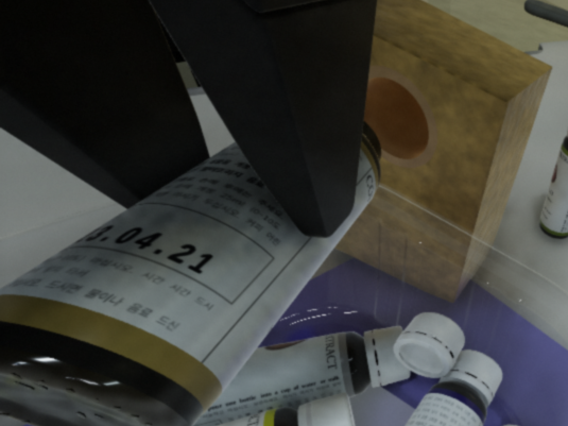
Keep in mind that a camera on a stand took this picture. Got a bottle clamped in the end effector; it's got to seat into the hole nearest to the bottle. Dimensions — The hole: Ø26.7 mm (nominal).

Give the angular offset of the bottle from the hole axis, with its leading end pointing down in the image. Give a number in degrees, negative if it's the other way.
-8
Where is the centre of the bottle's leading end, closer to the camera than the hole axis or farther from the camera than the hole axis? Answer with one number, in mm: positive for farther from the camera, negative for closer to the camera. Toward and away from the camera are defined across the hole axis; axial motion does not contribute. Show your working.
Leading end at [348, 141], hole at [393, 121]
Gap along the axis ≈ 35.5 mm
Pushed straight in, it lands at [423, 101]
Its miss has a component of 36.2 px closer to the camera
Scale that way ≈ 2.35 px/mm
Offset = 36.2 / 2.35 = 15.4 mm
Answer: -15.4
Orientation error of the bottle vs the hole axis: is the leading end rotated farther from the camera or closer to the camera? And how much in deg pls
Farther, 10°
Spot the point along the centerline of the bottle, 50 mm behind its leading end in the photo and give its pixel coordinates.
[193, 284]
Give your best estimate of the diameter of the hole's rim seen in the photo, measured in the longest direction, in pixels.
91 px
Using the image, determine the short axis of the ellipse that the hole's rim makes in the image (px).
59 px
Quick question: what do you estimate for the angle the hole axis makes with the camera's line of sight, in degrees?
42°
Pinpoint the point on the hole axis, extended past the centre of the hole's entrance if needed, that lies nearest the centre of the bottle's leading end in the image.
[316, 162]
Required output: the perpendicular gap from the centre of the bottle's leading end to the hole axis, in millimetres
15.4 mm
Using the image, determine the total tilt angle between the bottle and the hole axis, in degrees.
12°
